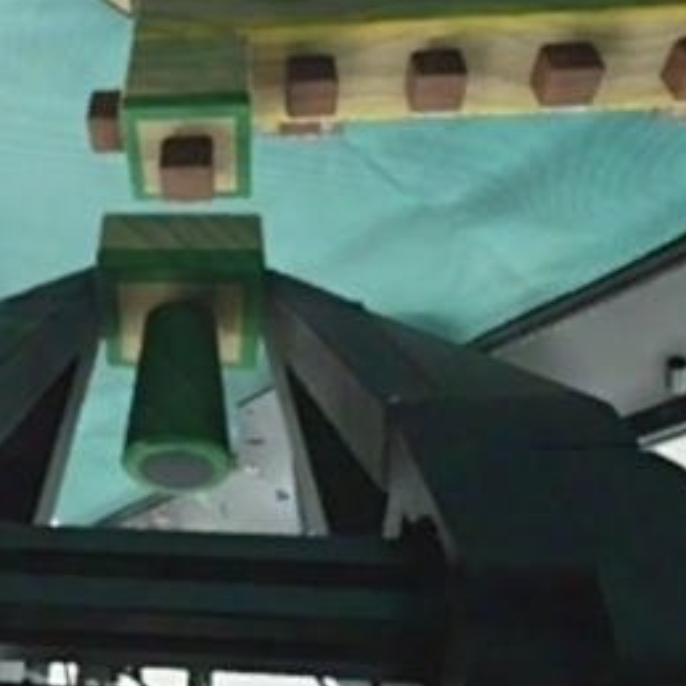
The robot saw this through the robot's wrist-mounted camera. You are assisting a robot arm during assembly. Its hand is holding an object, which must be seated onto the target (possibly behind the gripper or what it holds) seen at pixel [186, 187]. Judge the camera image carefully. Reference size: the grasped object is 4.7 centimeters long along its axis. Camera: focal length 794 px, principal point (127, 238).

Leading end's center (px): (182, 264)
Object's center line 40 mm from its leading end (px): (177, 433)
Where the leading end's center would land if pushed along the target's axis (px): (187, 167)
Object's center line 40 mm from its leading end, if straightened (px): (172, 435)
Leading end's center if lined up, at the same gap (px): (181, 284)
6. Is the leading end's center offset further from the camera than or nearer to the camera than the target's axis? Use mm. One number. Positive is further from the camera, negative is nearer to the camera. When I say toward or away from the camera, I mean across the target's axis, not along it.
-6.2
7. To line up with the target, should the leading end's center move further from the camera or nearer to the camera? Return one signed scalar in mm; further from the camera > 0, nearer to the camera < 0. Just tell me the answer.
6.2
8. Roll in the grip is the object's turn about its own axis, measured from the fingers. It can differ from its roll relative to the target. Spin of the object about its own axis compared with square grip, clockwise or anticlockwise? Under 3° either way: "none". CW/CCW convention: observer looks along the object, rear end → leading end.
none
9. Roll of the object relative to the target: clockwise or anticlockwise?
Clockwise
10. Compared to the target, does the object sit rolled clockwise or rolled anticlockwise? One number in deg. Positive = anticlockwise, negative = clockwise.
-3
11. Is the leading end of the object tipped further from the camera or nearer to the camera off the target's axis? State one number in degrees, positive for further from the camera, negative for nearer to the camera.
1
